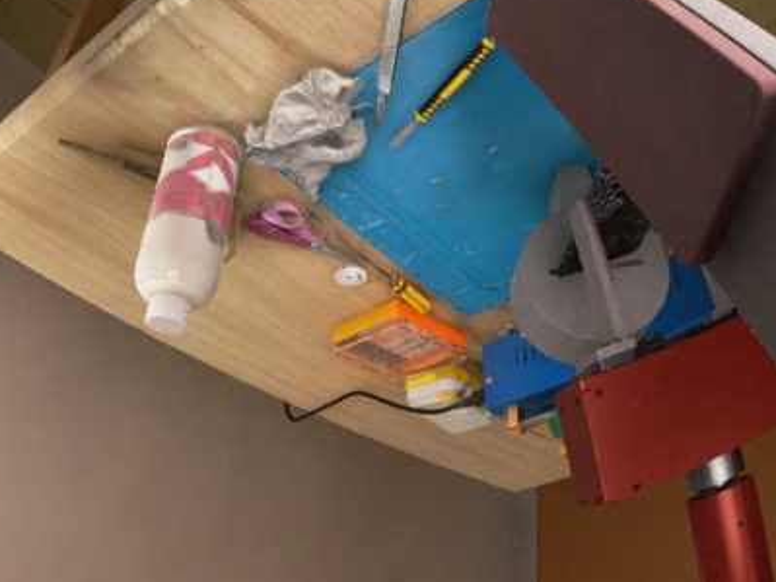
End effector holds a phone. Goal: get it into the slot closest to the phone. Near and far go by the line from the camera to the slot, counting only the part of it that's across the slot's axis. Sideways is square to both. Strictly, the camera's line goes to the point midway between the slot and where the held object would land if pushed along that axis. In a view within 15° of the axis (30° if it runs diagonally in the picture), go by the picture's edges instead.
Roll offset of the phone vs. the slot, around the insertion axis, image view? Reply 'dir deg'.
ccw 13
